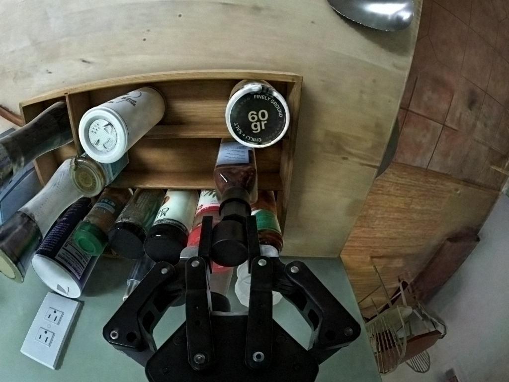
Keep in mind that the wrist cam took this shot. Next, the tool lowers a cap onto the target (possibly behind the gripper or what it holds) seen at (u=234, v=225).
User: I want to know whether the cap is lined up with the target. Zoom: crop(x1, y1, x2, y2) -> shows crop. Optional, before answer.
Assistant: crop(180, 190, 280, 290)
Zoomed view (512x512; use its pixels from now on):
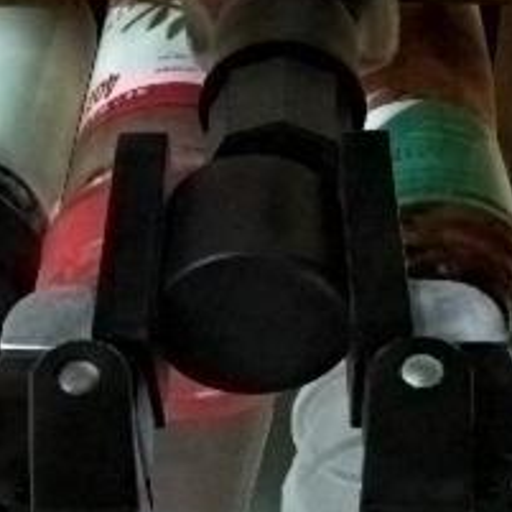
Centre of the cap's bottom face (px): (254, 226)
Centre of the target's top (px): (277, 180)
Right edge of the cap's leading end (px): (346, 229)
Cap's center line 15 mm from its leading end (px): (254, 301)
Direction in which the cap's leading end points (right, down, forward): [-0.08, -0.51, 0.86]
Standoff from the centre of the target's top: 5.6 mm
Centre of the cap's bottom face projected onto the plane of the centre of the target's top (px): (255, 201)
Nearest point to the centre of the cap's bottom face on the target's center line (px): (277, 206)

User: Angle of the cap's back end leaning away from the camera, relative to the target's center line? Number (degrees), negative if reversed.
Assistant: -1

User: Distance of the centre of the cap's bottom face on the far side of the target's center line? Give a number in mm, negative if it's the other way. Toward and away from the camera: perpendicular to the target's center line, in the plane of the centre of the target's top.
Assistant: 4.1

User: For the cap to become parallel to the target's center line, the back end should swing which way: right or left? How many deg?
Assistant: 2° left
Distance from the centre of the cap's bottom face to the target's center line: 5.1 mm
